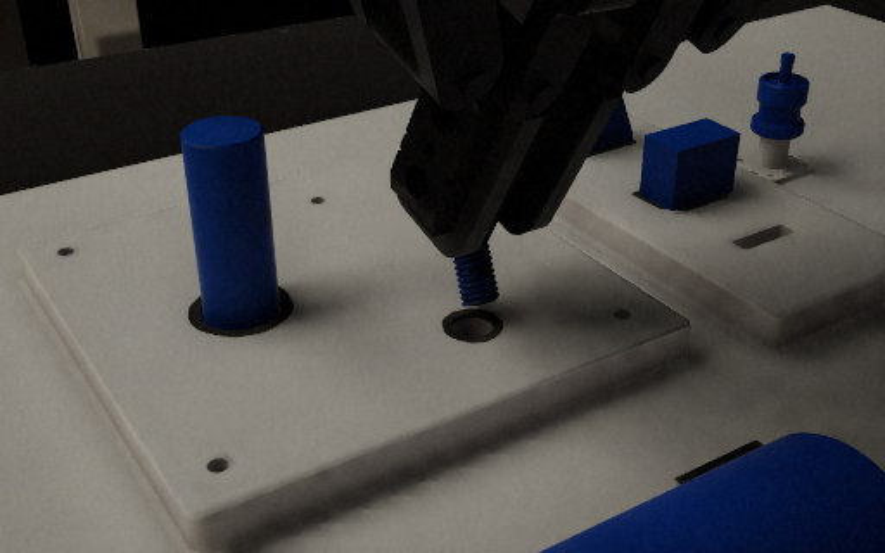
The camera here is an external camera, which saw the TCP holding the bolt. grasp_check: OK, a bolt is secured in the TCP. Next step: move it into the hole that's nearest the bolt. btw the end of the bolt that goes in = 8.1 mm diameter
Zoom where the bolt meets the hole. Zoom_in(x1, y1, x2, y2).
zoom_in(400, 190, 580, 370)
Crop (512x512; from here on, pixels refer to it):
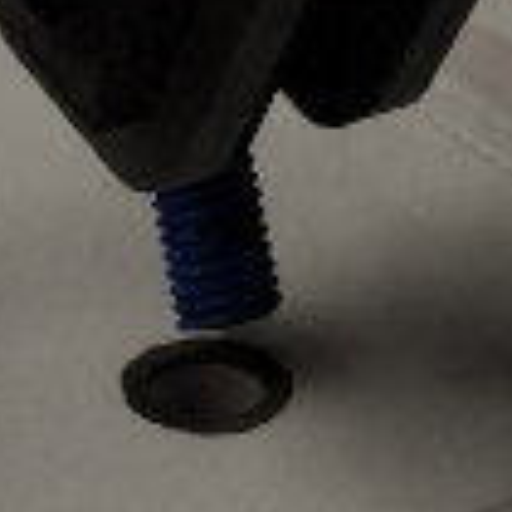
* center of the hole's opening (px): (206, 385)
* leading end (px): (229, 316)
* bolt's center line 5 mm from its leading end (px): (216, 249)
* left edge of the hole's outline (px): (145, 384)
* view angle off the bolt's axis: 78°
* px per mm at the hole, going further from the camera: 7.5
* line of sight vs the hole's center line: 57°
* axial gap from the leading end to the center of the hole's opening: 3.4 mm
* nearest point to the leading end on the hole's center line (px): (207, 344)
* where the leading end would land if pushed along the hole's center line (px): (228, 356)
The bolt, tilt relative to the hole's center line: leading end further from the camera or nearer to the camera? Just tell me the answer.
nearer
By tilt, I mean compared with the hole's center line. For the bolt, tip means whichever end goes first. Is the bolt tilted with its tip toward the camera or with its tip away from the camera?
It's tilted 19° with its tip toward the camera.
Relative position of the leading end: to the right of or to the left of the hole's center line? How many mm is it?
1.6 mm right
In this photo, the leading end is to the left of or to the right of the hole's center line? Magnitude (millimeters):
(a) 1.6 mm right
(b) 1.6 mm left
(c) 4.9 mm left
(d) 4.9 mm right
a
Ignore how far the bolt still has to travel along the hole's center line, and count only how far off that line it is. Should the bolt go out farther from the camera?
No
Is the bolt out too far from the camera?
Yes
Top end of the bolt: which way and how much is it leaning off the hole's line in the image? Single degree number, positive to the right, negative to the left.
-12°
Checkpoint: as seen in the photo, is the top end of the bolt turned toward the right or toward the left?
left
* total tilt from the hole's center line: 23°
